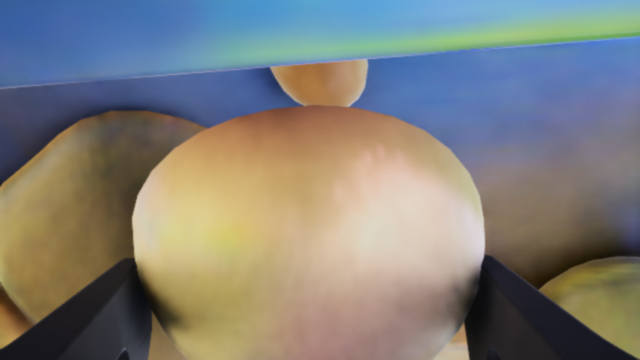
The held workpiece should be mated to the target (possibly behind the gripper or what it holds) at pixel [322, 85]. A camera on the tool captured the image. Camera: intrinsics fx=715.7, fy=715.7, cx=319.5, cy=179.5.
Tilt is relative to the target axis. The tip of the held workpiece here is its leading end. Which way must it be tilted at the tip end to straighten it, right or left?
left
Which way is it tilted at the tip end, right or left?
right
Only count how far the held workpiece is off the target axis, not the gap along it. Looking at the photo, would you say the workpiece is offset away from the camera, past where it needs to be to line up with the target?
Yes
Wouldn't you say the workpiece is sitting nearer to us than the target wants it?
No
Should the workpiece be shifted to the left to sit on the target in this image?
No
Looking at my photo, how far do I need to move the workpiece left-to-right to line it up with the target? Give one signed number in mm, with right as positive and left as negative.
+6 mm
